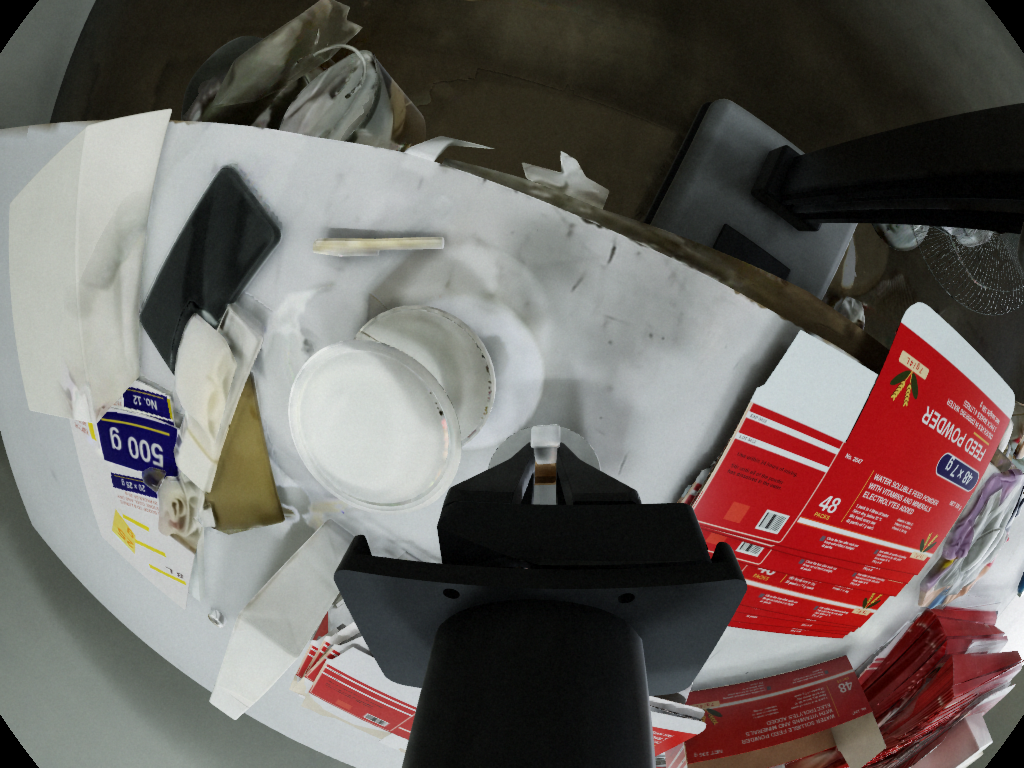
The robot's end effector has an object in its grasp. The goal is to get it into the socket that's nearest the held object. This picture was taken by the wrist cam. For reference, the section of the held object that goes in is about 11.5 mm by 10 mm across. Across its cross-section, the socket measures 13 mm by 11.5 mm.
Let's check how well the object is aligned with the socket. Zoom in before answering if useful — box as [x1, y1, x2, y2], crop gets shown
[490, 390, 600, 500]
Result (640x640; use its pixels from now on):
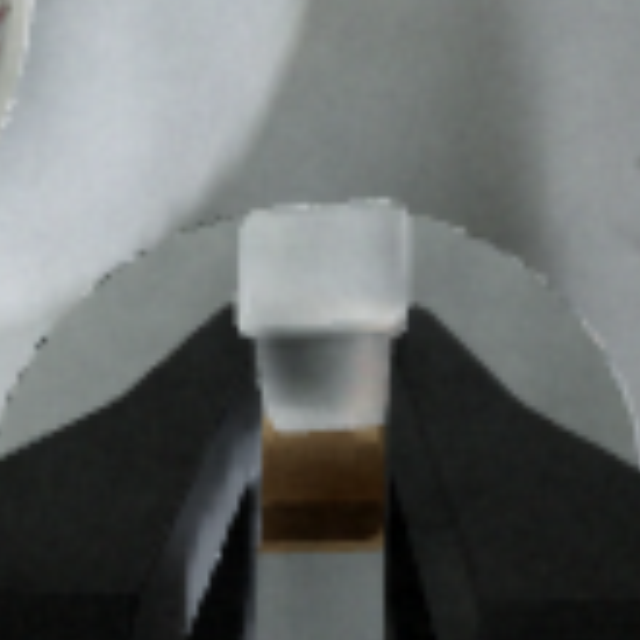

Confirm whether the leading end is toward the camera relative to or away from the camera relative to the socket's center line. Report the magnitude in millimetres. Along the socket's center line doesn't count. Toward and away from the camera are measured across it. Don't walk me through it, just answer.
Away, 0.4 mm

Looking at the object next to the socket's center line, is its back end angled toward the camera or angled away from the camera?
Toward

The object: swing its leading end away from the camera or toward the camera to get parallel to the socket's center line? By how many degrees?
Toward, 9.2°

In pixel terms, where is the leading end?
(328, 380)

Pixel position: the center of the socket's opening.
(312, 484)

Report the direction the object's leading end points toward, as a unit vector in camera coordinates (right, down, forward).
[0.11, 0.47, 0.88]

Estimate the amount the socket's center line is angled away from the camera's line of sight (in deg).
25.3°

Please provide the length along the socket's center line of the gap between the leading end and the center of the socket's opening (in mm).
18.5 mm

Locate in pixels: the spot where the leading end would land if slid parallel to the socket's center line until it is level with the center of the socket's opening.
(338, 476)
